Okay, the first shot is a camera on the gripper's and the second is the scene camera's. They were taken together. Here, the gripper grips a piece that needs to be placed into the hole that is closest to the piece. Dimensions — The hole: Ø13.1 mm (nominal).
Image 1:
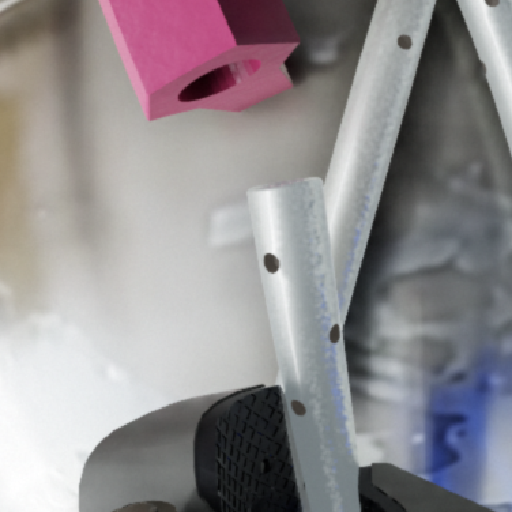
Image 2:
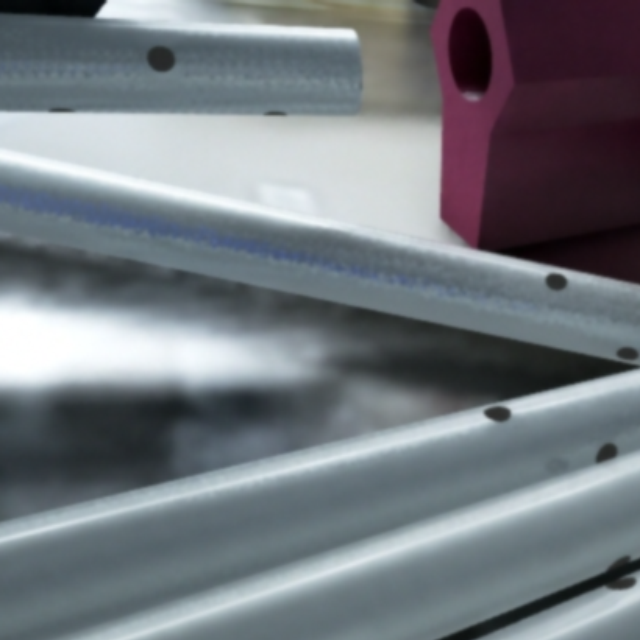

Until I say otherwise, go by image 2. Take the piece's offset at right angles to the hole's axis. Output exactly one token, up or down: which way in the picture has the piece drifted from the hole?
down
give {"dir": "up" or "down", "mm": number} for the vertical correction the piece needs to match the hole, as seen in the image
{"dir": "up", "mm": 1.5}
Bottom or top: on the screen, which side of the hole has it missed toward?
bottom
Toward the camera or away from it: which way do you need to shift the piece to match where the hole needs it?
Away
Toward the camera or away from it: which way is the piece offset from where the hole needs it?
Toward
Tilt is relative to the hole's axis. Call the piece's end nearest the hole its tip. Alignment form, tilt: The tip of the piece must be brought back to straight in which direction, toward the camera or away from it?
The tip must be brought back 14.7° away from the camera.
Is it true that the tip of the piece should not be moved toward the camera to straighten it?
Yes
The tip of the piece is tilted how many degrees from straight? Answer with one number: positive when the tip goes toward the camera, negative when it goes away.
+14.7°
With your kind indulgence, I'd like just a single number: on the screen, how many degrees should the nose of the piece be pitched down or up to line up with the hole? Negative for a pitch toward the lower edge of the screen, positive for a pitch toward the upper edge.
+5.2°
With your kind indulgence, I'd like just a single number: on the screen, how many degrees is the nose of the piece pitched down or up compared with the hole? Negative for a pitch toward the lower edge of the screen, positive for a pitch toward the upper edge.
-5.2°
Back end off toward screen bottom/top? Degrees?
Toward screen top, 5.2°
